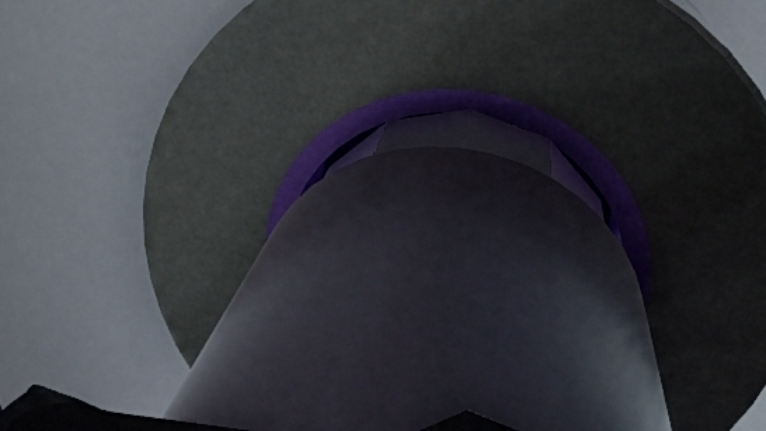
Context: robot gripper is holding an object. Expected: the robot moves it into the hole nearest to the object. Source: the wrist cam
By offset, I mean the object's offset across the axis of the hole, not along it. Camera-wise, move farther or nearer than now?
Farther
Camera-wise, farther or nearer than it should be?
Nearer
